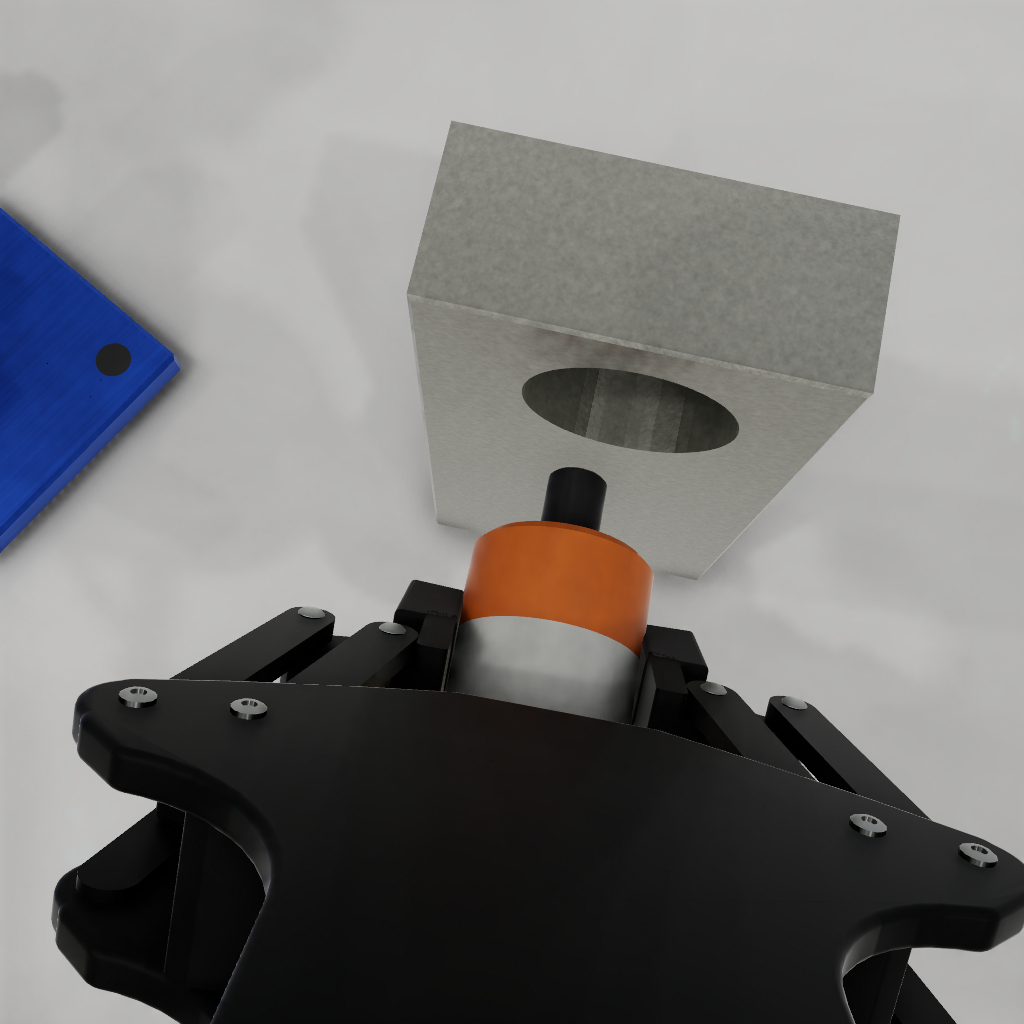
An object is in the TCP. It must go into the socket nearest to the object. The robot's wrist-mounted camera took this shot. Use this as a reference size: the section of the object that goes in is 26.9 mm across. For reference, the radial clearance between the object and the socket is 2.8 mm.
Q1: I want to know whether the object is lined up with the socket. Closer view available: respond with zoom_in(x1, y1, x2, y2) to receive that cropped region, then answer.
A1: zoom_in(370, 360, 870, 860)
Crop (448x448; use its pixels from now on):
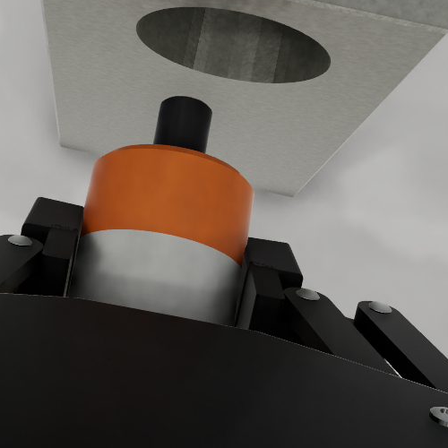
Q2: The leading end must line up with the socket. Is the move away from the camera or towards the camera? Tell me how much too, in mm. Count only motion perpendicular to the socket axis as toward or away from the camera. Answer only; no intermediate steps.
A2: towards, 8 mm
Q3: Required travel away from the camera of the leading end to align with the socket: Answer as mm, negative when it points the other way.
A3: -8
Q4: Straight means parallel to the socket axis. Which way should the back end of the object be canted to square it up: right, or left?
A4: It should be canted left.
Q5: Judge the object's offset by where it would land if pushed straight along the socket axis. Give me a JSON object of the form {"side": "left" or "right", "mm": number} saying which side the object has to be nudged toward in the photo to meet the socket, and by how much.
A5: {"side": "right", "mm": 5}
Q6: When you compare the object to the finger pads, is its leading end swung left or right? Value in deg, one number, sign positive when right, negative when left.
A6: 1
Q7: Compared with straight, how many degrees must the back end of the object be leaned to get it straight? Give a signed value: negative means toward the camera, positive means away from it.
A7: +10°
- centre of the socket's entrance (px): (232, 47)
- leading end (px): (186, 106)
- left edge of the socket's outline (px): (135, 28)
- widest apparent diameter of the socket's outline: 198 px
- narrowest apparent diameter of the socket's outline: 68 px
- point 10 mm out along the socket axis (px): (220, 104)
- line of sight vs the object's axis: 64 deg
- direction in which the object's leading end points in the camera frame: [0.18, -0.89, 0.41]
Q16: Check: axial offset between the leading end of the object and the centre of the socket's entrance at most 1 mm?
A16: no
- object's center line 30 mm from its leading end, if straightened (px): (150, 278)
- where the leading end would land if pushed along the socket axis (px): (197, 56)
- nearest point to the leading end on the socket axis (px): (221, 99)
